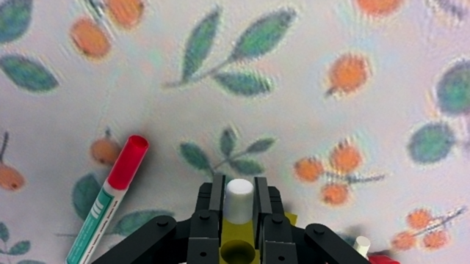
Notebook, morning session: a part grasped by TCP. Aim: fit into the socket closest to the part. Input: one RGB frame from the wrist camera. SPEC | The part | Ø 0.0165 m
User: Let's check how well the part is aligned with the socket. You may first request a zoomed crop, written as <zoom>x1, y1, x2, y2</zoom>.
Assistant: <zoom>180, 144, 300, 264</zoom>
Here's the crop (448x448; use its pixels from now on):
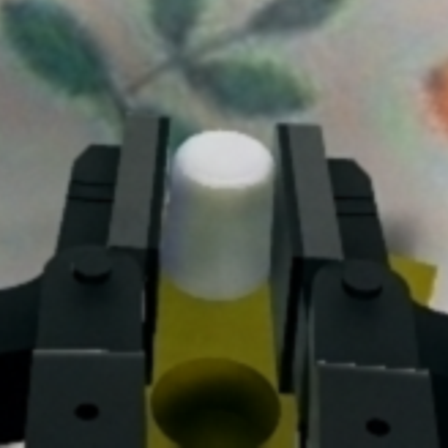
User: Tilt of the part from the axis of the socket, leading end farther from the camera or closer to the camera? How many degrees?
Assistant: farther, 1.6 degrees
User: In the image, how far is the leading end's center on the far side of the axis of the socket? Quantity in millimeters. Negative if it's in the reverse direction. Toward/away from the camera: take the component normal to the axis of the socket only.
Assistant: -4.0
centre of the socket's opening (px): [215, 404]
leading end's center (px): [216, 262]
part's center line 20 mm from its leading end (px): [224, 156]
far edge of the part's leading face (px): [220, 225]
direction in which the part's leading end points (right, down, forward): [-0.05, 0.87, 0.50]
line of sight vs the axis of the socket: 44.3 degrees
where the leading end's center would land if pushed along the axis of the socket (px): [200, 421]
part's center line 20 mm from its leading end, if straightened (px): [227, 153]
